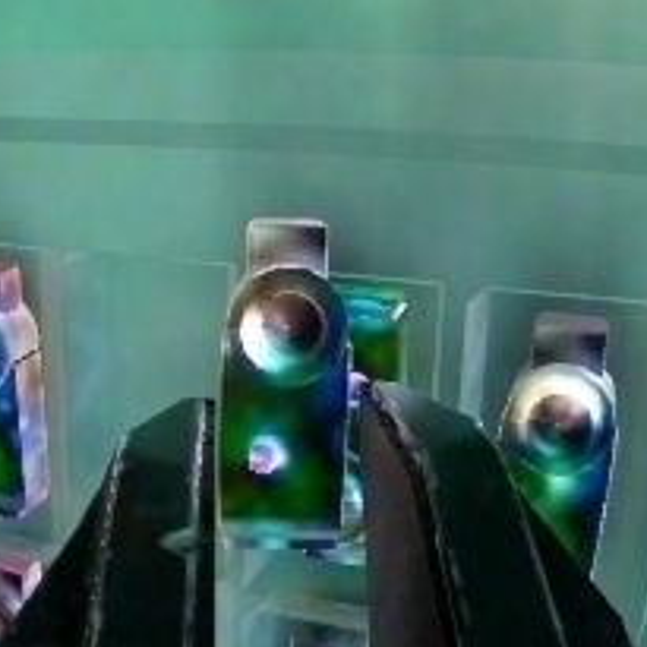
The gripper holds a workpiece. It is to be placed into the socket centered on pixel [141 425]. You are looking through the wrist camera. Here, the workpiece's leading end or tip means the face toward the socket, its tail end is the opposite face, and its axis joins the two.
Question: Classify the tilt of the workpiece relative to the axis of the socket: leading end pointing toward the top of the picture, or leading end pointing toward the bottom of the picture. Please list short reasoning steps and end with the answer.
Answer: Leading end at [281, 375]
10 mm back along its center line: [288, 397]
If it were straight, that would be at [251, 408]
The difference has a component of 13.0 px toward the top of the picture
At about 9.63 px/mm, that's 13.0 / 9.63 = 1.3 mm
Its tail end leans asin(1.3 / 10) = 7° that way, so its leading end points toward the bottom of the picture
Answer: down

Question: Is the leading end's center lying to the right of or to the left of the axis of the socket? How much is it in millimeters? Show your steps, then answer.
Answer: Leading end at [281, 375], socket at [141, 425]
Gap along the axis ≈ 4.7 mm
Pushed straight in, it lands at [294, 361]
Its miss has a component of 152.5 px to the right
Scale that way ≈ 8.29 px/mm
Offset = 152.5 / 8.29 = 18.4 mm
Answer: right, 18.4 mm

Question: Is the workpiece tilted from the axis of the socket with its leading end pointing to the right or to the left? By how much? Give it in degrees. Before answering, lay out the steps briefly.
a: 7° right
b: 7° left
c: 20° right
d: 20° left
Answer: Leading end at [281, 375]
10 mm back along its center line: [288, 397]
If it were straight, that would be at [251, 408]
The difference has a component of 34.2 px to the right
At about 9.97 px/mm, that's 34.2 / 9.97 = 3.4 mm
Its tail end leans asin(3.4 / 10) = 20° that way, so its leading end points to the left
Answer: d

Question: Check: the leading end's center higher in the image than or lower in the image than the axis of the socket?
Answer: higher

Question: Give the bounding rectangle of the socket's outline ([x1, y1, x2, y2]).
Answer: [55, 250, 228, 588]

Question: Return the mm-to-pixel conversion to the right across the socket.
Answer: 7.8

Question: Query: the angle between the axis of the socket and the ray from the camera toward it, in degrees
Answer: 33°

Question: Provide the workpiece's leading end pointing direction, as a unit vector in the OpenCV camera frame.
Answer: [0.07, -0.12, 0.99]
